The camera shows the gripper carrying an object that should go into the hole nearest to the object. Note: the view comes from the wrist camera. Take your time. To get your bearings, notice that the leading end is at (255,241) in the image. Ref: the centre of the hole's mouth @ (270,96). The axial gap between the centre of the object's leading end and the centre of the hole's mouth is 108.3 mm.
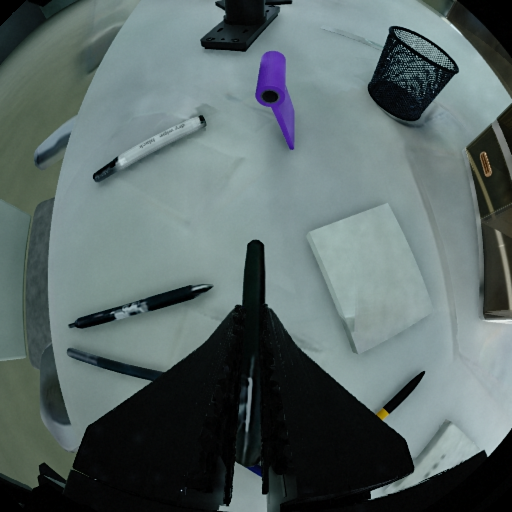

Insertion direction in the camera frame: [0.09, -0.97, 0.22]
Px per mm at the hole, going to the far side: 1.0
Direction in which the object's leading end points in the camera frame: [0.02, -0.93, 0.37]
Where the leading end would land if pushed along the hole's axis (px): (269,93)
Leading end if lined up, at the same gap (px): (256,243)

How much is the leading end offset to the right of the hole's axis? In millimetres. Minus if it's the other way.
-1

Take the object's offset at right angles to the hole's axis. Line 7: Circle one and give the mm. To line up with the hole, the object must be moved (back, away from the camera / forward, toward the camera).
Back, away from the camera, 3 mm

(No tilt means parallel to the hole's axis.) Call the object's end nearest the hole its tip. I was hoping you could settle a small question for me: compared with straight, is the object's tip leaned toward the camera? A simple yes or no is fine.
No

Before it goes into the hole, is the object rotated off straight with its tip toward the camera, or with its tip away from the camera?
It's rotated with its tip away from the camera.

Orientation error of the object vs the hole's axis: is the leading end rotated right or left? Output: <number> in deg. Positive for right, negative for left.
-3

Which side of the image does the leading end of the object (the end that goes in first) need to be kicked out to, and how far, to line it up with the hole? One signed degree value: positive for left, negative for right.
-3°
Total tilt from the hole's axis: 10°
